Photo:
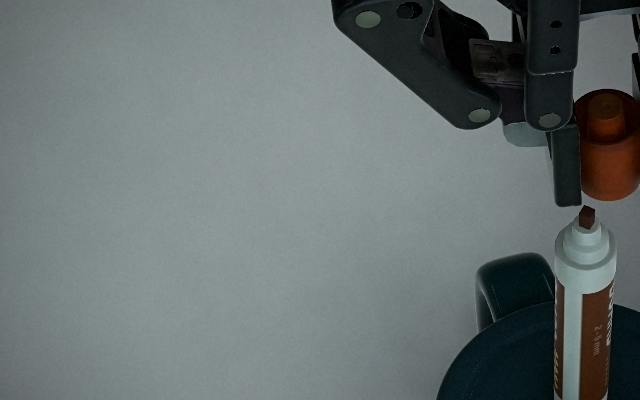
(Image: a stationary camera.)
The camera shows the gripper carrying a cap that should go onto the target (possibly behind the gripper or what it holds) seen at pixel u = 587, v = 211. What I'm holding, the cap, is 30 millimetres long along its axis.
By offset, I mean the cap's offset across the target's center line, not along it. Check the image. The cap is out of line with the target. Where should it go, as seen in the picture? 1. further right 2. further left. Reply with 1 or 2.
2

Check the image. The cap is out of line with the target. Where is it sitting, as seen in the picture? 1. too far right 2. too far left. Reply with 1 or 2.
1

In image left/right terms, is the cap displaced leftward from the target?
No

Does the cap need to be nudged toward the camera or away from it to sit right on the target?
Toward it

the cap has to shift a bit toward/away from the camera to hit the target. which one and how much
toward, 1.0 mm

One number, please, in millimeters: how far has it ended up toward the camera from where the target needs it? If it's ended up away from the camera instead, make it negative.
-1.0 mm

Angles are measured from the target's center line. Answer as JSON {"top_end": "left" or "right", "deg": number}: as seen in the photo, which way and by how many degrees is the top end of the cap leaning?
{"top_end": "left", "deg": 3}

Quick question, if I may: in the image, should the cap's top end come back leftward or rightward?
It should come back 3° rightward.

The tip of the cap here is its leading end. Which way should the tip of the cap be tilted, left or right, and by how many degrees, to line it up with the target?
Left, 3 degrees
